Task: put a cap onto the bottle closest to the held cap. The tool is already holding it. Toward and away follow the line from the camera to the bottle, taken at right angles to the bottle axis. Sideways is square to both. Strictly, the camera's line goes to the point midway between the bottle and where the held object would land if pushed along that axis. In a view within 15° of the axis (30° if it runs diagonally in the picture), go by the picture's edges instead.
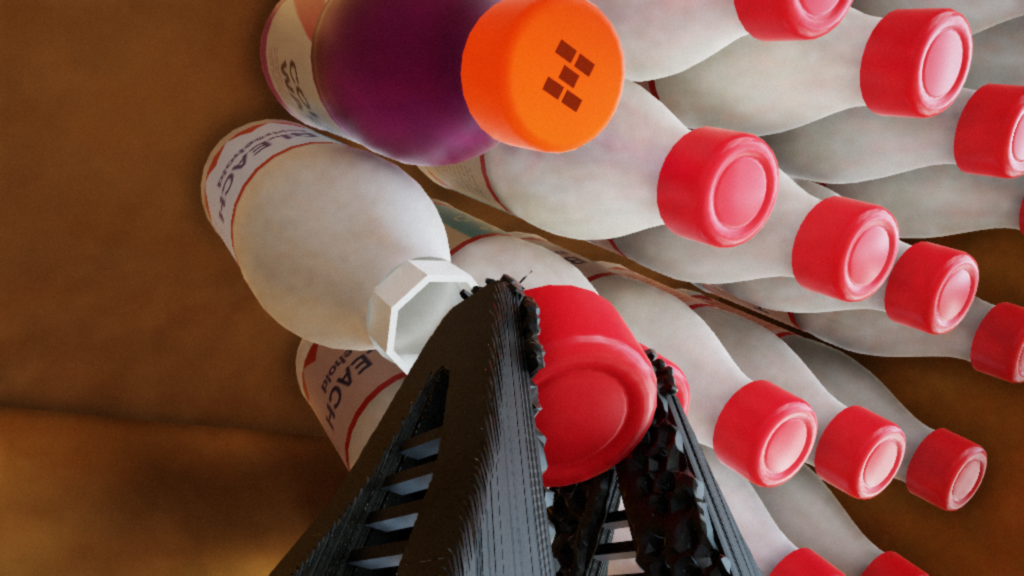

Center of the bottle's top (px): (442, 328)
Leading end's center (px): (543, 363)
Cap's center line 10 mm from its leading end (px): (562, 401)
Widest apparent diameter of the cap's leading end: 180 px
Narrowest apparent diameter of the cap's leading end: 138 px
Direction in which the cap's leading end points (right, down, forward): [-0.24, -0.49, 0.84]
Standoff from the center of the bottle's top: 31 mm
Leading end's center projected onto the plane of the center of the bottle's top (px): (461, 303)
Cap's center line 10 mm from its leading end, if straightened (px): (578, 388)

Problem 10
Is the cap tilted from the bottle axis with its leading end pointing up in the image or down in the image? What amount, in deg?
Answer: Up, 18 degrees

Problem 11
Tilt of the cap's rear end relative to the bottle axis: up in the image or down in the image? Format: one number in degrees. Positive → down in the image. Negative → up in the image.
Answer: 18

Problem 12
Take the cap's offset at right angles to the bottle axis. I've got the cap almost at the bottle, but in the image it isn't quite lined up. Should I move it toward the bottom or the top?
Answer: bottom

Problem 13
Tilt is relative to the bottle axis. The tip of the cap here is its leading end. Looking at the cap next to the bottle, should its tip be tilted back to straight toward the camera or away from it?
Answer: Its tip should be tilted back toward the camera.
